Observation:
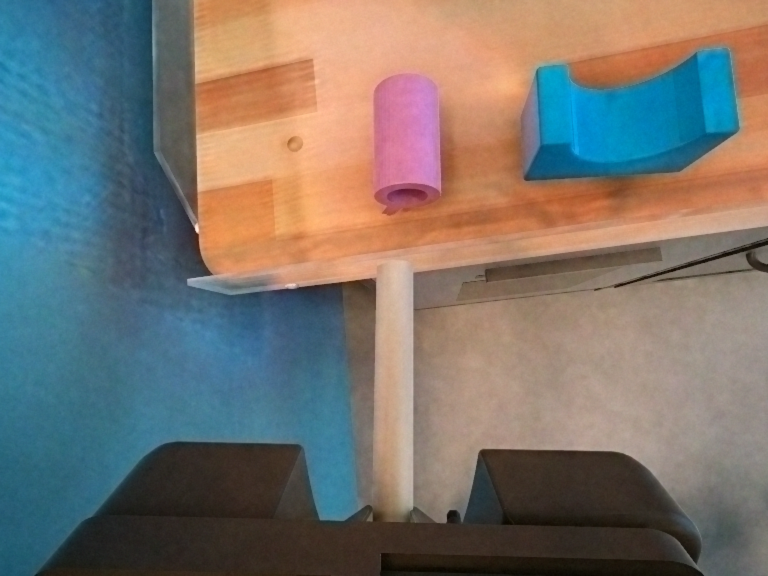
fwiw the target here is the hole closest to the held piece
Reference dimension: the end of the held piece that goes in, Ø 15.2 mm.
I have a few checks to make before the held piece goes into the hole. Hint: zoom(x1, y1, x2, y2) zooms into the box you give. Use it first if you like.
zoom(220, 120, 540, 440)
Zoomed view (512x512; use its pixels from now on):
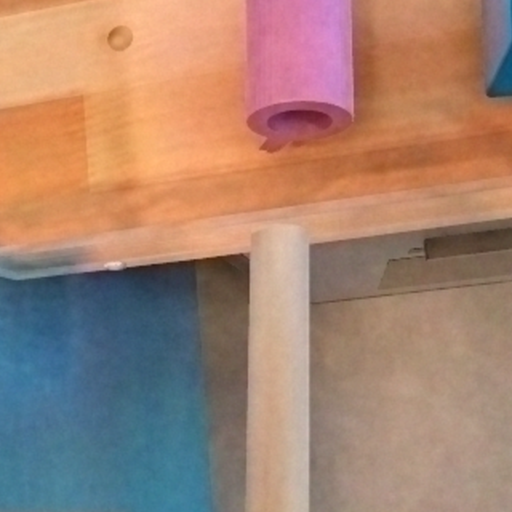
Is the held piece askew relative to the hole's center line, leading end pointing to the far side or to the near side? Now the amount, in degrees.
Far side, 3°
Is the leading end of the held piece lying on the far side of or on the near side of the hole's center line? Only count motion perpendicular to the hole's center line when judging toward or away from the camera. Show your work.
Leading end at (280, 230), hole at (299, 122)
Gap along the axis ≈ 24.4 mm
Pushed straight in, it lands at (279, 138)
Its miss has a component of 15.6 px to the far side
Scale that way ≈ 1.42 px/mm
Offset = 15.6 / 1.42 = 11.0 mm
=> Far side
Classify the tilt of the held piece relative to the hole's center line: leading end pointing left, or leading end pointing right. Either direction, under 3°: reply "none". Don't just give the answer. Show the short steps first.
Leading end at (280, 230)
50 mm back along its center line: (277, 430)
If it were straight, that would be at (282, 429)
The difference has a component of 4.8 px left
At about 4.1 px/mm, that's 4.8 / 4.1 = 1.2 mm
Its tail end leans asin(1.2 / 50) = 1° that way, so its leading end points right
=> none
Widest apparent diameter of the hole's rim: 66 px
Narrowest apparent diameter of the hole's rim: 24 px
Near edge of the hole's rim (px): (299, 109)
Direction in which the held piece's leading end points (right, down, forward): [0.02, -0.98, 0.18]
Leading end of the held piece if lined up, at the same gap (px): (300, 220)
